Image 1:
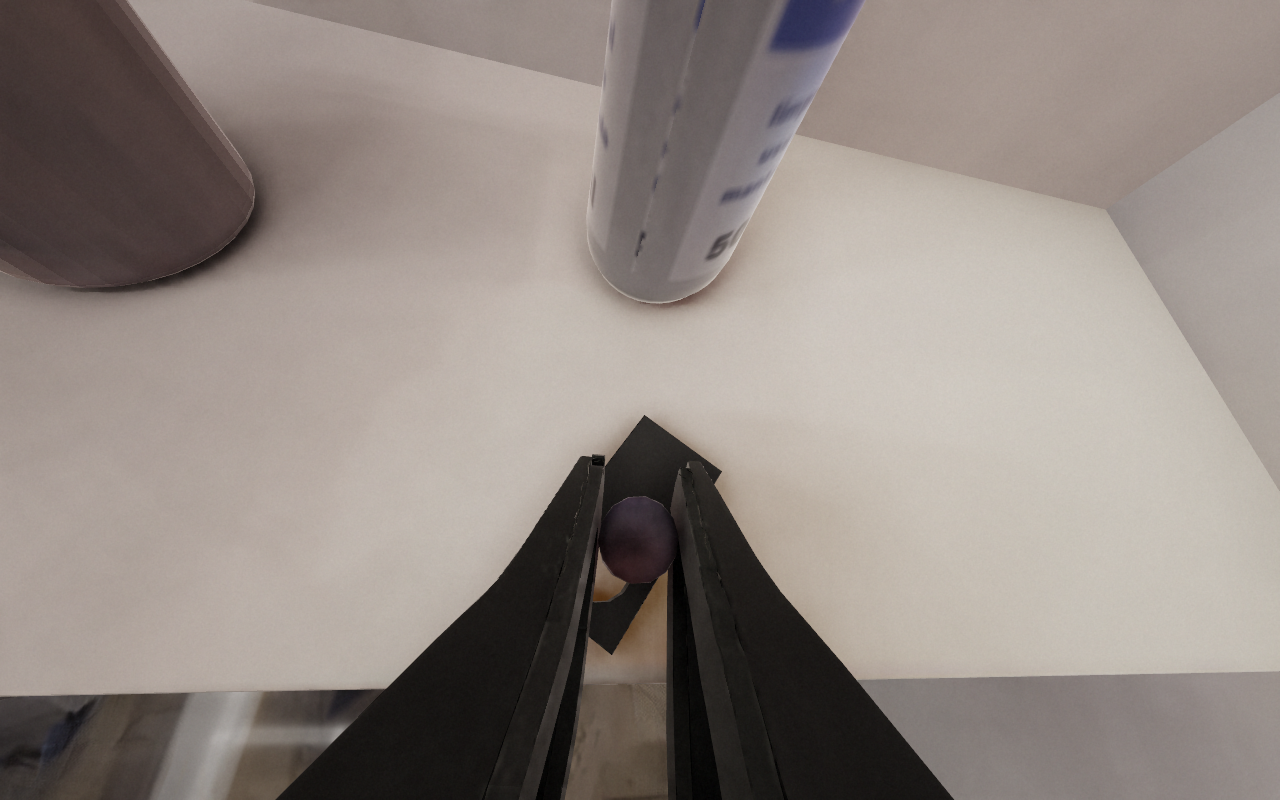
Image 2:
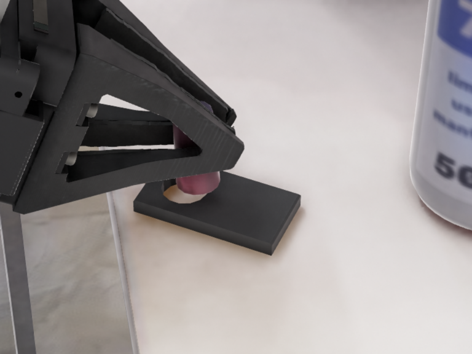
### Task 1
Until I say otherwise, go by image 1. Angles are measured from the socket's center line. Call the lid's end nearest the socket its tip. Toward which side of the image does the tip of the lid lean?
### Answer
Right
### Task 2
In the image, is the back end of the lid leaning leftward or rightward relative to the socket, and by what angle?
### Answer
Leftward, 8°
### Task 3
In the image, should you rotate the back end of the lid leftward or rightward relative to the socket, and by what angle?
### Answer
Rightward, 8°
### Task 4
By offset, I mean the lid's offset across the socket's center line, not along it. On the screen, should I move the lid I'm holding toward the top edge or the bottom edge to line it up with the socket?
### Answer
bottom
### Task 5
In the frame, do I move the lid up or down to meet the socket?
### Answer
down
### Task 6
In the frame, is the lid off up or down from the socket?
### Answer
up
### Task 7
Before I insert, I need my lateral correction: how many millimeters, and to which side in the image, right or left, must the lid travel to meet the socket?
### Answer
6.5 mm, left
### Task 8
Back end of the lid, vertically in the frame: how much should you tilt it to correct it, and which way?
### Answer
2°, up
